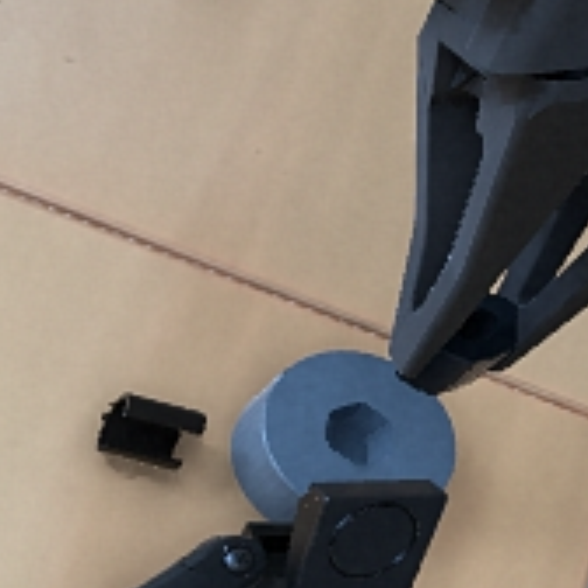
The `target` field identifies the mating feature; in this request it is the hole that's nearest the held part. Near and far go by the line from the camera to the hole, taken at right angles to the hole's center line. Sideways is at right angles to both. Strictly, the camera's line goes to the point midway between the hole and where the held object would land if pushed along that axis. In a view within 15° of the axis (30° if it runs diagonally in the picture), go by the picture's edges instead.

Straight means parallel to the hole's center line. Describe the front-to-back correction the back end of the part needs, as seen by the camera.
Leaning away from the camera
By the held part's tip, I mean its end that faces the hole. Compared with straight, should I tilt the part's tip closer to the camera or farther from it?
Closer to the camera.
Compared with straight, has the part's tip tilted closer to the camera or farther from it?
Farther from the camera.
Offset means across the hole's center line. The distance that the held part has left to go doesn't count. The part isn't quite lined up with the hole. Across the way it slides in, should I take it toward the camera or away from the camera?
away
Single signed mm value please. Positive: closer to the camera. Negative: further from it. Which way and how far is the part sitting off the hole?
3
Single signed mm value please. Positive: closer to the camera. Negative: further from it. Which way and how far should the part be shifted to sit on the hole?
-3
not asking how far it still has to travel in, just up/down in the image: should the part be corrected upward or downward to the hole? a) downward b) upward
a
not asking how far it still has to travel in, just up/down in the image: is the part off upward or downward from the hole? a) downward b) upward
b
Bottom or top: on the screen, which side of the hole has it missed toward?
top
